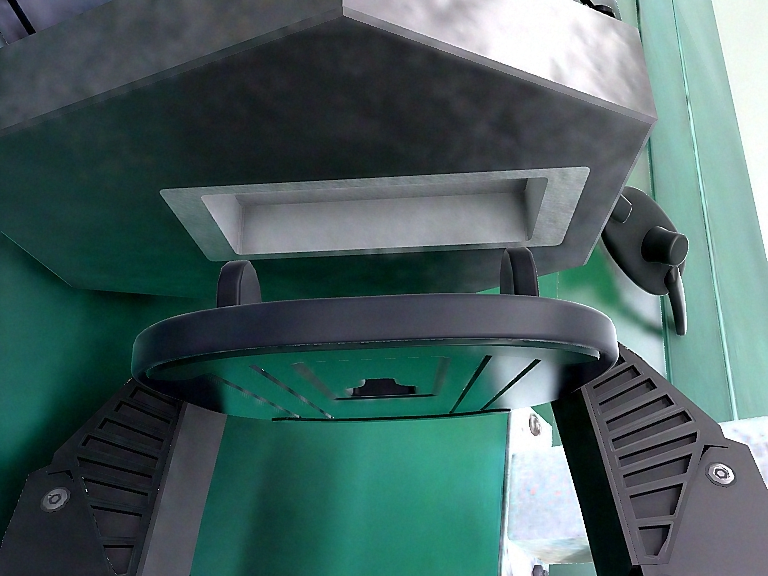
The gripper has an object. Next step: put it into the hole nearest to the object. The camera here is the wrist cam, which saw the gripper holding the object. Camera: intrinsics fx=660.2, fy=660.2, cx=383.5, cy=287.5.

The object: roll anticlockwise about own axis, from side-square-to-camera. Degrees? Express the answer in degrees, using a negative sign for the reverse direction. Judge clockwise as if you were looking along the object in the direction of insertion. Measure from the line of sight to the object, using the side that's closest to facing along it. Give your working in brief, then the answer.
Across its leading end, its midline runs from x=231, y=262 to x=524, y=248
Square to the camera, that would run from x=230, y=260 to x=523, y=250
So it's rolled about 2° anticlockwise
So: 2
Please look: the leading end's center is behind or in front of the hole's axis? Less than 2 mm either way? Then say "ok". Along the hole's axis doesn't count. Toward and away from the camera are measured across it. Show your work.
Leading end at x=376, y=255, hole at x=377, y=219
Gap along the axis ≈ 7.3 mm
Pushed straight in, it lands at x=376, y=225
Its miss has a component of 5.9 px away from the viewer
Scale that way ≈ 2.22 px/mm
Offset = 5.9 / 2.22 = 2.7 mm
So: behind
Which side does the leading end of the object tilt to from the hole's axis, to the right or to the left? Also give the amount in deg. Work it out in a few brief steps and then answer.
Leading end at x=376, y=255
20 mm back along its center line: x=380, y=347
If it were straight, that would be at x=378, y=344
The difference has a component of 1.9 px to the right
At about 4.87 px/mm, that's 1.9 / 4.87 = 0.4 mm
Its tail end leans asin(0.4 / 20) = 1° that way, so its leading end points to the left
So: 1° left
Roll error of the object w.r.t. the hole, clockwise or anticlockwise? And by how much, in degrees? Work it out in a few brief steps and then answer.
Across its leading end, its midline runs from x=231, y=262 to x=524, y=248
Matched to the hole, that would run from x=232, y=263 to x=524, y=247
So it's rolled about 1° clockwise
So: 1° clockwise
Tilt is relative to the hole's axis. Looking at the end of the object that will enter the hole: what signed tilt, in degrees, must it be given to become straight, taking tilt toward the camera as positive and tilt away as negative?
-8°
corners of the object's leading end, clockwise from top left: x=225, y=255, x=528, y=241, x=520, y=255, x=237, y=269
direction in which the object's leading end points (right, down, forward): [-0.04, -0.96, 0.27]
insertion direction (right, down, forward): [-0.02, -0.92, 0.39]
